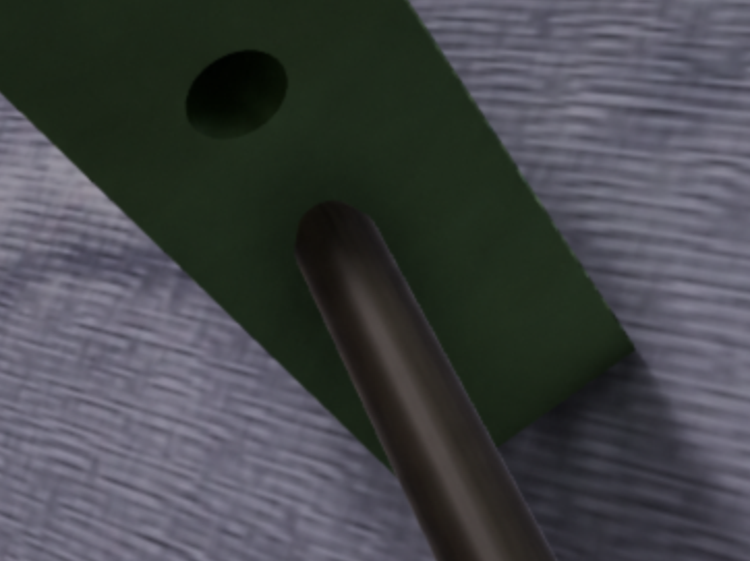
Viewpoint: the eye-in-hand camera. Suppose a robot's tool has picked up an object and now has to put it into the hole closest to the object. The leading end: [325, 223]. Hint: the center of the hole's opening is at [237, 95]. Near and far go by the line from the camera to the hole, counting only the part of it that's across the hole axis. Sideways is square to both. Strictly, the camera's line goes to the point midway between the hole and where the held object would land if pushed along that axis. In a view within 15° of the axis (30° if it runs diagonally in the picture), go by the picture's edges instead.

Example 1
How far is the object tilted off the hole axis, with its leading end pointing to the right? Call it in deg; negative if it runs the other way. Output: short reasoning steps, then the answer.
Leading end at [325, 223]
20 mm back along its center line: [475, 521]
If it were straight, that would be at [506, 511]
The difference has a component of 31.5 px to the left
At about 22.81 px/mm, that's 31.5 / 22.81 = 1.4 mm
Its rear end leans asin(1.4 / 20) = 4° that way, so its leading end points to the right
Answer: 4
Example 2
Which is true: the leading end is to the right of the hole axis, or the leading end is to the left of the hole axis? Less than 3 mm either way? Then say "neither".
neither
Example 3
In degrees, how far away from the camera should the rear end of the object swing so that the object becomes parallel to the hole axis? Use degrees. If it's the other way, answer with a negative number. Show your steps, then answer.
Leading end at [325, 223]
20 mm back along its center line: [475, 521]
If it were straight, that would be at [506, 511]
The difference has a component of 6.7 px nearer to the camera
At about 11.64 px/mm, that's 6.7 / 11.64 = 0.6 mm
Its rear end leans asin(0.6 / 20) = 2° that way, so its leading end points further from the camera
Answer: 2
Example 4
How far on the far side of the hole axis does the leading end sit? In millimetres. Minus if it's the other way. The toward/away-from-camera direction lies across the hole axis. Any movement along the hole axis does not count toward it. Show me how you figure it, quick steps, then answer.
Leading end at [325, 223], hole at [237, 95]
Gap along the axis ≈ 9.1 mm
Pushed straight in, it lands at [261, 120]
Its miss has a component of 33.6 px further from the camera
Scale that way ≈ 13.16 px/mm
Offset = 33.6 / 13.16 = 2.6 mm
Answer: 2.6
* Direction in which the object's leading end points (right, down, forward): [-0.34, -0.64, 0.69]
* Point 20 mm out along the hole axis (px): [392, 345]
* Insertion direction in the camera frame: [-0.41, -0.63, 0.67]
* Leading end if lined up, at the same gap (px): [301, 199]
